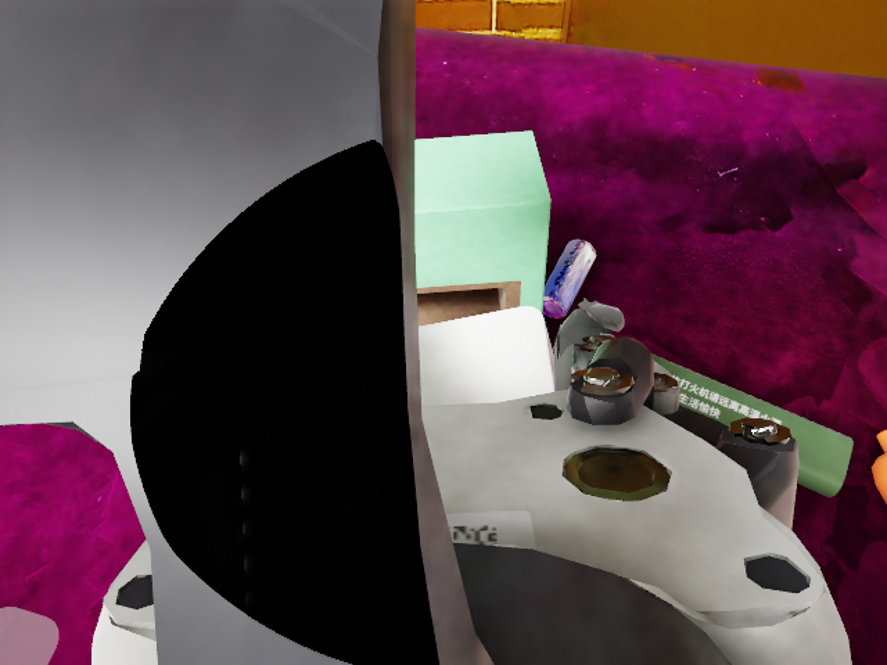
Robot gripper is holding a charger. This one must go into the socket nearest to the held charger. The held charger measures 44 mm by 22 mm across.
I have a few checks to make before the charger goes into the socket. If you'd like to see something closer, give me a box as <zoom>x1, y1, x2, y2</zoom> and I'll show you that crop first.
<zoom>290, 180, 640, 530</zoom>
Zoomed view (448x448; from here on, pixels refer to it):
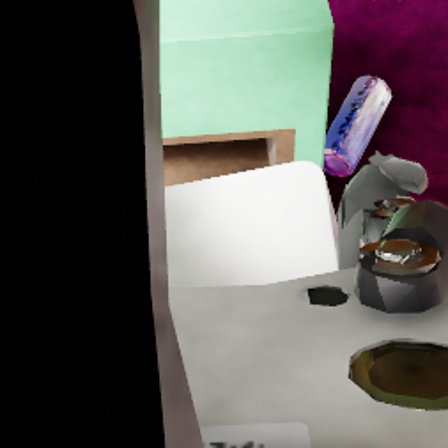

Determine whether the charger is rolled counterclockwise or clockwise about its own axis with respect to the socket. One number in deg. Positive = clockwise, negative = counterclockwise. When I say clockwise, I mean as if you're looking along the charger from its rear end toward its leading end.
-13

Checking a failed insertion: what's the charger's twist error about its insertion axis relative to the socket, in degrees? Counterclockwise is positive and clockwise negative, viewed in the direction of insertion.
13°

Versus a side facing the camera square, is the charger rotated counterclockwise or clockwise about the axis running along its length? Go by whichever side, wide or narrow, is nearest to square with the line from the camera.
counterclockwise

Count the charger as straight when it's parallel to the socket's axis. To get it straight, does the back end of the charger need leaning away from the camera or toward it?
Toward the camera

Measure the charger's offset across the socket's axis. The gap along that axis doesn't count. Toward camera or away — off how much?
14.1 mm toward the camera.

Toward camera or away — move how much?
14.1 mm away from the camera.

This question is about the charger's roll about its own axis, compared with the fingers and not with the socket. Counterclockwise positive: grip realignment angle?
-11°

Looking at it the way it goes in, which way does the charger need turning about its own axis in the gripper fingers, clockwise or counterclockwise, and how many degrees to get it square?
11° clockwise
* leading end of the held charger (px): [236, 200]
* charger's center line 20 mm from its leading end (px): [242, 274]
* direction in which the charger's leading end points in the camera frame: [-0.03, -0.82, 0.57]
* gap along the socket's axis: 23.9 mm
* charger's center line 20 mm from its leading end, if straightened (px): [243, 266]
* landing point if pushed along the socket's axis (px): [229, 132]
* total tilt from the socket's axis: 8°
